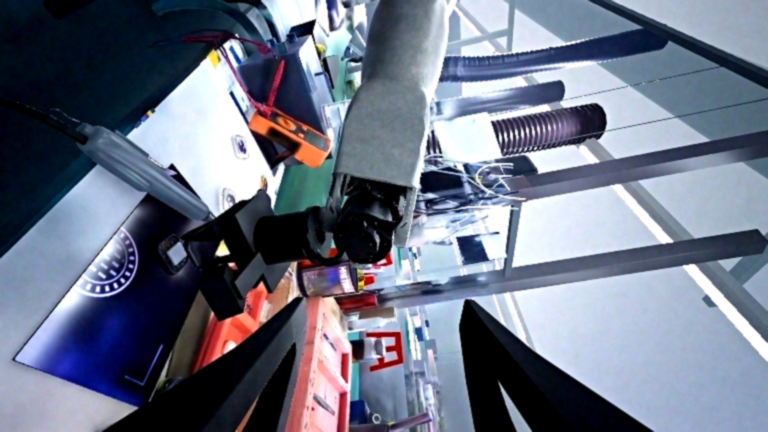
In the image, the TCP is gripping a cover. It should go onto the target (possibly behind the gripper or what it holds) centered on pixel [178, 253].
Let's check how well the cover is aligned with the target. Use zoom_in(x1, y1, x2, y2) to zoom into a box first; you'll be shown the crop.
zoom_in(130, 210, 230, 310)
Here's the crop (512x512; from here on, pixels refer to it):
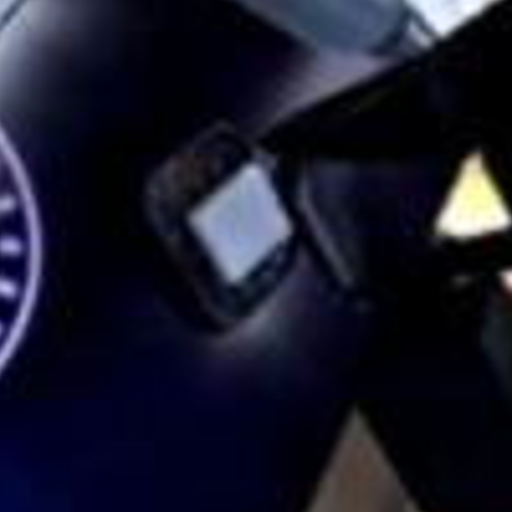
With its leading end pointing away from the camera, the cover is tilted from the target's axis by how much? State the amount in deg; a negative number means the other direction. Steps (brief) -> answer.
If it were straight, the cover would be seen about 52° from end-on
It's seen about 57° from end-on
Its tail end leans 57 - 52 = 5° away from the camera, so its leading end points toward the camera
Answer: -5
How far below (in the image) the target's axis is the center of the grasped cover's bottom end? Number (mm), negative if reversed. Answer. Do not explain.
1.4
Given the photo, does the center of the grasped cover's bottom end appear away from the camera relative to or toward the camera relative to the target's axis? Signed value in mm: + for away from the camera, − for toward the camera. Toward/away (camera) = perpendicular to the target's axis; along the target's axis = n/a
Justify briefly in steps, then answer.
Leading end at (341, 209), target at (249, 220)
Gap along the axis ≈ 26.5 mm
Pushed straight on, it lands at (240, 228)
Its miss has a component of 9.7 px toward the camera
Scale that way ≈ 3.22 px/mm
Offset = 9.7 / 3.22 = 3.0 mm
Answer: -3.0
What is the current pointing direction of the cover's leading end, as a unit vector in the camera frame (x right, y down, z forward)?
[-0.97, 0.22, 0.04]
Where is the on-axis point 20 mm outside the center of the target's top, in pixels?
(324, 206)
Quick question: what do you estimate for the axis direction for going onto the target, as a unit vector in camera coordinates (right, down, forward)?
[-0.98, 0.18, 0.11]
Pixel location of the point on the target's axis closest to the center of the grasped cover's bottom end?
(349, 202)
